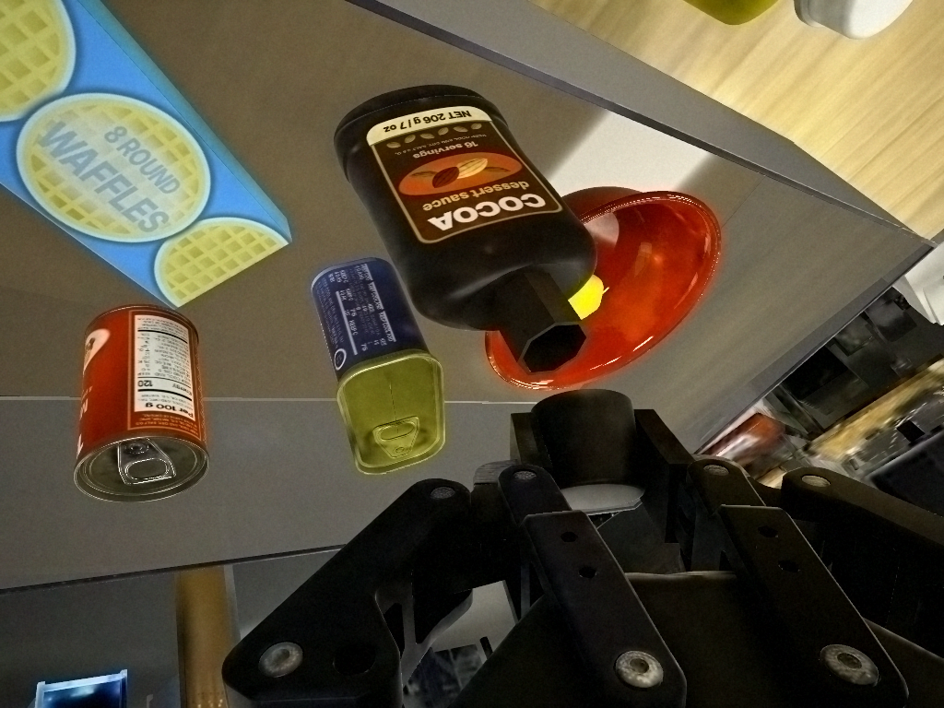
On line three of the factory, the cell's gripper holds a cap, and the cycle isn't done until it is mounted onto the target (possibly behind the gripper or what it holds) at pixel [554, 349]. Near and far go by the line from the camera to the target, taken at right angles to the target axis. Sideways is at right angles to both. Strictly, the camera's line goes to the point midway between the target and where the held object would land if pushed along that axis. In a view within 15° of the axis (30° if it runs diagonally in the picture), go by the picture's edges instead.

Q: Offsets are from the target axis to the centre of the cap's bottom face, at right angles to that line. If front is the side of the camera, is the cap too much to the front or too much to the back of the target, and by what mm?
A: Too much to the back, 5 mm.

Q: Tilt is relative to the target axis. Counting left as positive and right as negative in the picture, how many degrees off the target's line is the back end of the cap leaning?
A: 22°

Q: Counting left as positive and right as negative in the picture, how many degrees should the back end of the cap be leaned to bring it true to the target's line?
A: -22°

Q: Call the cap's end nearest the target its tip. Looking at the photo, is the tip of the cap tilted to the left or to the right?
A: To the right.

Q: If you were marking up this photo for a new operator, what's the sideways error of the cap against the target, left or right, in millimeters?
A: Left, 3 mm

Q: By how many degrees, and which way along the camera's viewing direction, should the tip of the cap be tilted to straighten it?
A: 2° away from the camera

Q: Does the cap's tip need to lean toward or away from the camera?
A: It needs to lean away from the camera.

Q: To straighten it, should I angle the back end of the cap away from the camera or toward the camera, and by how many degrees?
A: Toward the camera, 2 degrees
